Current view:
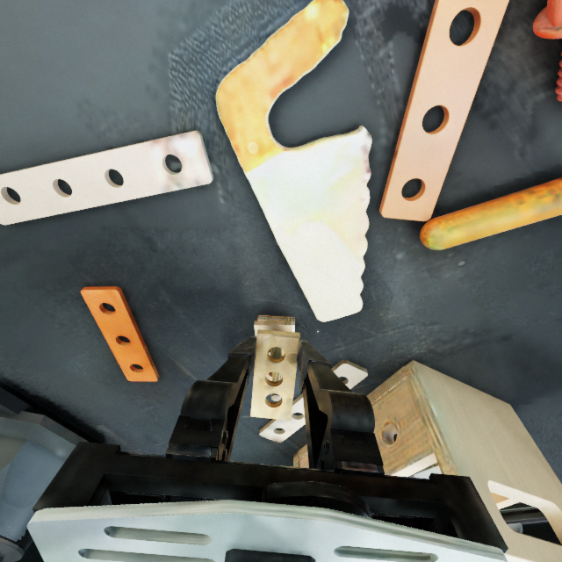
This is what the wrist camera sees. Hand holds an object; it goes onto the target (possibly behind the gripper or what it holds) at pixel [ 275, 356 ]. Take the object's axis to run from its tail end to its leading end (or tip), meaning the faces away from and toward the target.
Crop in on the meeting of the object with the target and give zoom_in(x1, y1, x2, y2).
zoom_in(150, 250, 350, 450)
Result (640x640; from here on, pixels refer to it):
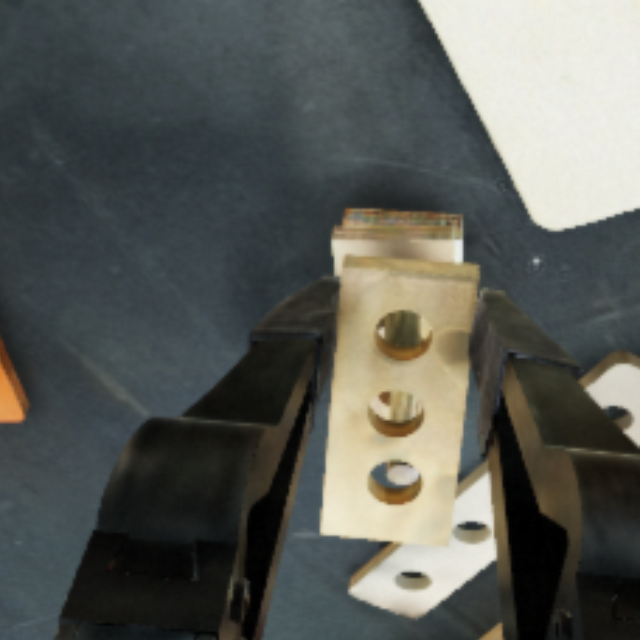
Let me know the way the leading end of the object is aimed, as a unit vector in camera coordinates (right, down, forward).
[0.02, -0.34, 0.94]
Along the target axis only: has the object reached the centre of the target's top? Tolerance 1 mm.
No
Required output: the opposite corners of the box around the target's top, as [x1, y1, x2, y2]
[329, 240, 458, 428]
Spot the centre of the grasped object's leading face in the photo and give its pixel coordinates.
(396, 399)
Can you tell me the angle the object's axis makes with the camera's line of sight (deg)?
37.6 degrees
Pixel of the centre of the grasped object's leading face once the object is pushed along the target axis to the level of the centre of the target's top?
(402, 303)
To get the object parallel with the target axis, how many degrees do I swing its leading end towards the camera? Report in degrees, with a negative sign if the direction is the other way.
14.7
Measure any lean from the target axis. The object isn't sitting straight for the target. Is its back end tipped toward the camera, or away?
Toward
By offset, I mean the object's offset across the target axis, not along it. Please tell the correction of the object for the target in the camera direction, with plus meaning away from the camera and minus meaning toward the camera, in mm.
+14.1 mm
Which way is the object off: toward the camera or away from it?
Toward the camera, 14.1 mm.
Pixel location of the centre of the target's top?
(399, 341)
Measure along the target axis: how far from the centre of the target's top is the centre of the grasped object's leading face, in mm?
28.7 mm
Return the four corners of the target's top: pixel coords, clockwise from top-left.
(329, 240), (455, 240), (458, 428), (352, 427)
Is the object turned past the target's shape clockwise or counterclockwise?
clockwise
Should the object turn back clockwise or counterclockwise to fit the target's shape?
counterclockwise
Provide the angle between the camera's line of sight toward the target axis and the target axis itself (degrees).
49.1 degrees
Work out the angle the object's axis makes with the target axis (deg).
14.7 degrees
